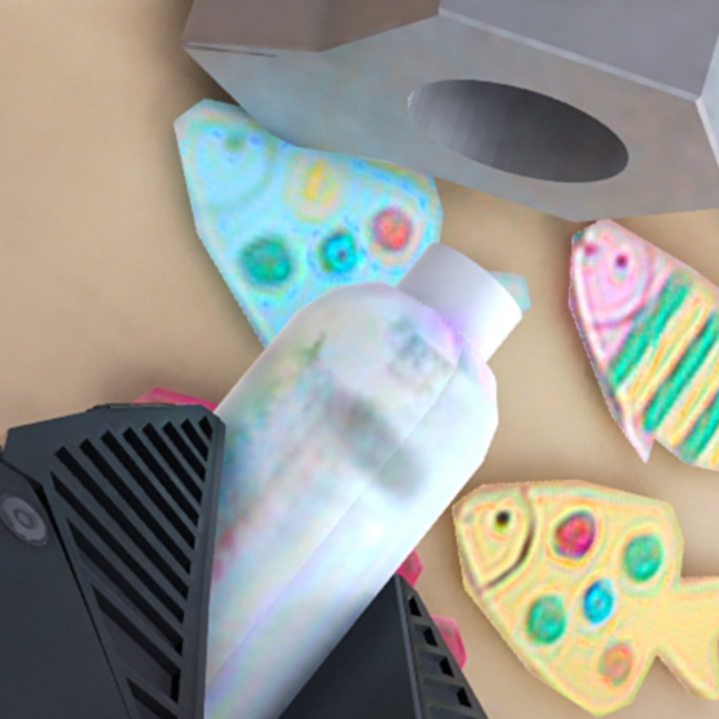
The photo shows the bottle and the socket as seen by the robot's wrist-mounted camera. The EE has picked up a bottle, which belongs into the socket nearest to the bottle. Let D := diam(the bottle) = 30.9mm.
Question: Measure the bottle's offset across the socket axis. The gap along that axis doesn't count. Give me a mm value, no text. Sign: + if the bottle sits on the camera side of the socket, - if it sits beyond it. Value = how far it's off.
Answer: 9.4

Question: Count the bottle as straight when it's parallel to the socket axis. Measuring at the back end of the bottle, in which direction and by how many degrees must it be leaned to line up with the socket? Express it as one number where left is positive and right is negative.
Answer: -22°

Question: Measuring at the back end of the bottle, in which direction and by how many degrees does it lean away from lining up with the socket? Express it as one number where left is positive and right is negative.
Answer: +22°
